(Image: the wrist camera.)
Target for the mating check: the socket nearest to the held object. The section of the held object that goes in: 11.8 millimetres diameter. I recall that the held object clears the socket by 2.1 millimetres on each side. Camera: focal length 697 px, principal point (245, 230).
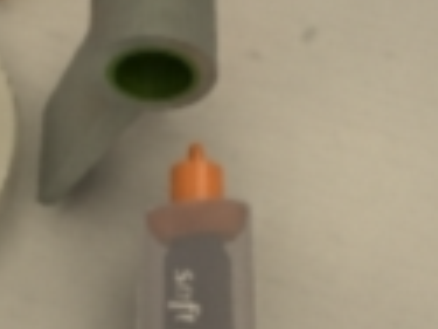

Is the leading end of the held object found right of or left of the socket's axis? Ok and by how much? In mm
9 mm right
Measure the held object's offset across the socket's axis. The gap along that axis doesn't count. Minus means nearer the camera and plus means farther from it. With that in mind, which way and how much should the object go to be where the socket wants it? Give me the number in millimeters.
-19 mm
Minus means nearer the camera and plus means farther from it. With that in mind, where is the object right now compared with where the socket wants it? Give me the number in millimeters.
+19 mm
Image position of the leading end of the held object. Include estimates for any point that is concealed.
(196, 144)
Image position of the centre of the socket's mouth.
(153, 76)
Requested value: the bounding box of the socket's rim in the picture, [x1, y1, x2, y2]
[113, 52, 192, 98]
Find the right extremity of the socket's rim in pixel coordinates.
(193, 77)
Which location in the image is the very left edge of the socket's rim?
(113, 75)
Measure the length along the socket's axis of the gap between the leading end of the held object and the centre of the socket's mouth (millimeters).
5
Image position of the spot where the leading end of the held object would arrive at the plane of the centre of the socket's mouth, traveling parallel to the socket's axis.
(195, 126)
